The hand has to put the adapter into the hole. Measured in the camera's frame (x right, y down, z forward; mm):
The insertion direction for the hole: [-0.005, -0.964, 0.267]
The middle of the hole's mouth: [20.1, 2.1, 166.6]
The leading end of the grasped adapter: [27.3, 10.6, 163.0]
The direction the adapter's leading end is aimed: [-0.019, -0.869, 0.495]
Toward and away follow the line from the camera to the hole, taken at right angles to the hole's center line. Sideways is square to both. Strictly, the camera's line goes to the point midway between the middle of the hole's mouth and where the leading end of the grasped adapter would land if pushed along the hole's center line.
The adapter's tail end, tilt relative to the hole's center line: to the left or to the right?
Right
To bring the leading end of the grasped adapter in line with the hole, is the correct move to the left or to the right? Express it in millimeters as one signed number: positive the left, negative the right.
+7.3
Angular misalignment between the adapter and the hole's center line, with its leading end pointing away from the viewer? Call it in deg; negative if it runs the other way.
+13.9
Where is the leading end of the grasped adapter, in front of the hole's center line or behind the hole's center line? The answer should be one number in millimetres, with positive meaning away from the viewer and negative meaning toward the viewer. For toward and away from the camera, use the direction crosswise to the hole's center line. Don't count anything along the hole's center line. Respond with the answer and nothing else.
-0.2
